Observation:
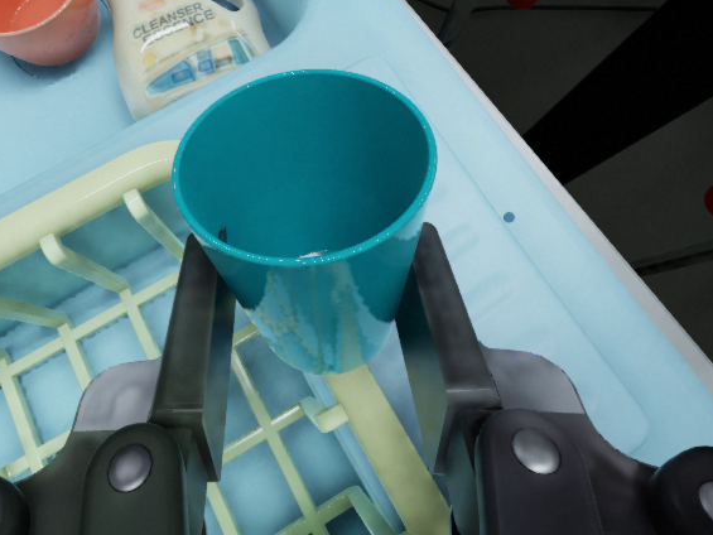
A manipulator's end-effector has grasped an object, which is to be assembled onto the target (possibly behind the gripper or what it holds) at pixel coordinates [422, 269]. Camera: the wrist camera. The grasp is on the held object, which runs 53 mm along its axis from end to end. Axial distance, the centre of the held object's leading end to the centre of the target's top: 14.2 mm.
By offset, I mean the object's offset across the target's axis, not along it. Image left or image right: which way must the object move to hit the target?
Image right
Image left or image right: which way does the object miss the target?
Image left
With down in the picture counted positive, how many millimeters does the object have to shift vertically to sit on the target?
-11 mm
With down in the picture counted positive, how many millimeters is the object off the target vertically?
11 mm
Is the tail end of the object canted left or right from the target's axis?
left
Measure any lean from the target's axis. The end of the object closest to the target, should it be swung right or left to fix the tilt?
It should be swung left.
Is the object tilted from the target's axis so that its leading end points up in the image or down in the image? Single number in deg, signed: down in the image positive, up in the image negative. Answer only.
22.6
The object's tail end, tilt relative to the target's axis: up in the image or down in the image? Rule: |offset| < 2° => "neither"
up
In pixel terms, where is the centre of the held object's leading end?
x=325, y=309
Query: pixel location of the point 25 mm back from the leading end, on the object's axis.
x=316, y=249
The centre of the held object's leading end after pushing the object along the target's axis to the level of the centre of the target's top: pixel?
x=323, y=313
